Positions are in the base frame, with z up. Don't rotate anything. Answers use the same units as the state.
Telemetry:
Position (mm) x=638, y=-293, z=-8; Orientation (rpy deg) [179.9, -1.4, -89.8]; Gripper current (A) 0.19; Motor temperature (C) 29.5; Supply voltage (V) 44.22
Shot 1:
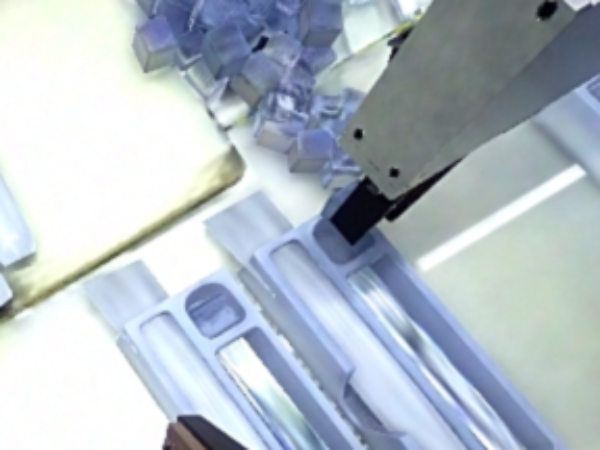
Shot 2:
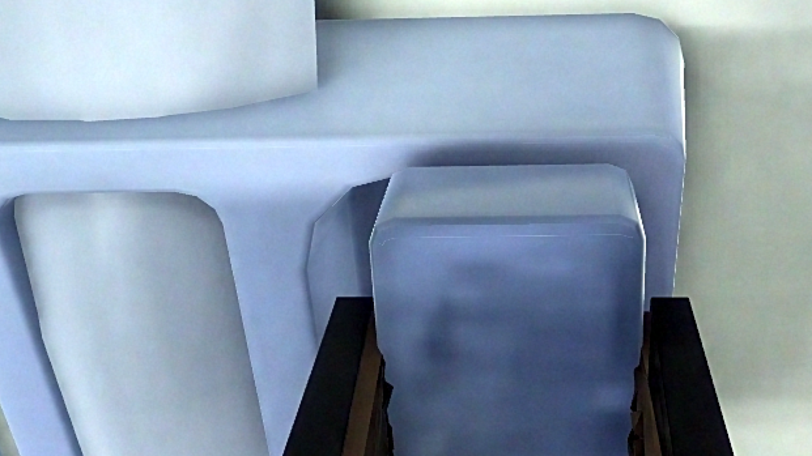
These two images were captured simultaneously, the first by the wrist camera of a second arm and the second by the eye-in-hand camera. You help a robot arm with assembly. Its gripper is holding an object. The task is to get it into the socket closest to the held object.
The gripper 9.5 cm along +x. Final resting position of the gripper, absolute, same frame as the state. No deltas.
x=733, y=-293, z=-8
